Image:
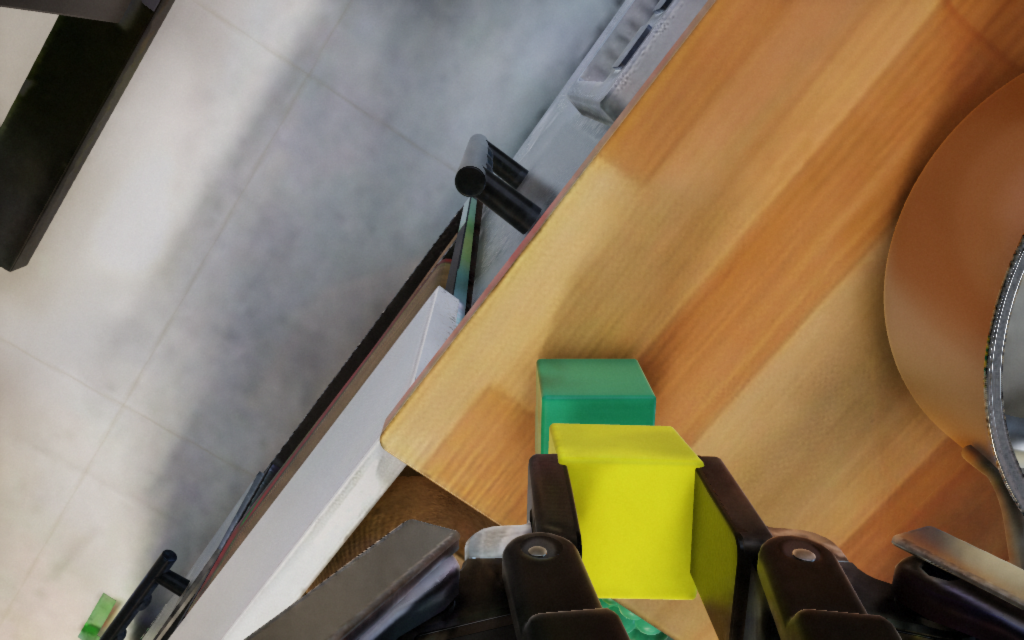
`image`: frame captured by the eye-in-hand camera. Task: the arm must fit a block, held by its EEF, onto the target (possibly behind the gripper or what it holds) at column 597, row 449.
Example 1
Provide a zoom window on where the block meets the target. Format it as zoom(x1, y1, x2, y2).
zoom(470, 360, 740, 630)
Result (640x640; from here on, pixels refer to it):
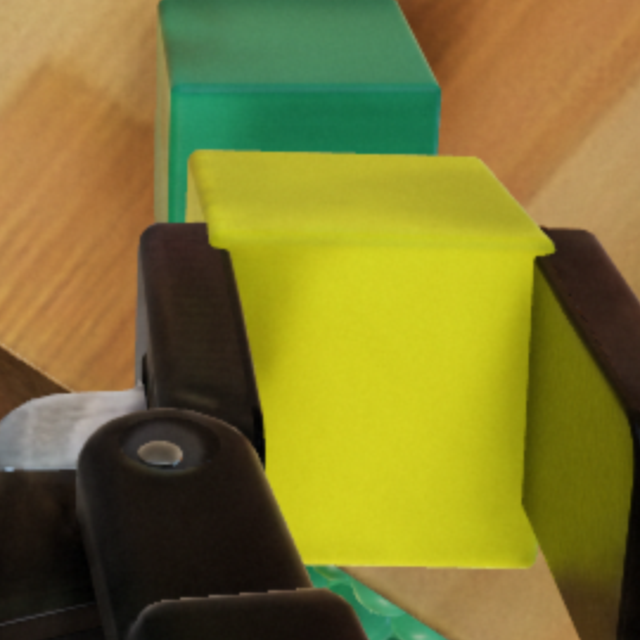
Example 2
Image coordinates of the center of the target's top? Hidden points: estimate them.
[302, 211]
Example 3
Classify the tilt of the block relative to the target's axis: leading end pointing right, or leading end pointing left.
left
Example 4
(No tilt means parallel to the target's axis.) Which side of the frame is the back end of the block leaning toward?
Right
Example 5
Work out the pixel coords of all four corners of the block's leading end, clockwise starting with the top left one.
[187, 146], [482, 154], [466, 437], [177, 431]
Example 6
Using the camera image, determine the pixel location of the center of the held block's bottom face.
[328, 293]
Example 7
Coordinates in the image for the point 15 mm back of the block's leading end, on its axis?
[351, 346]
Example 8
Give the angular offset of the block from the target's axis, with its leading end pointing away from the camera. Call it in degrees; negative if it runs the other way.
10
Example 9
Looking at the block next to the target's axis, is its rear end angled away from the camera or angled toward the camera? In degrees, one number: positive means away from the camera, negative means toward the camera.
-10
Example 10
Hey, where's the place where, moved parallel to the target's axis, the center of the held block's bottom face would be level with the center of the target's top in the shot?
[306, 213]
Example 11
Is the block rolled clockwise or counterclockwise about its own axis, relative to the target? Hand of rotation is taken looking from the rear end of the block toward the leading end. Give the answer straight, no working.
clockwise
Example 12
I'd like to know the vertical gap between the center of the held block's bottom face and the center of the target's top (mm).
17.9 mm
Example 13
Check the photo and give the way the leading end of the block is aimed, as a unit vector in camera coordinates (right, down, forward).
[-0.02, -0.12, 0.99]
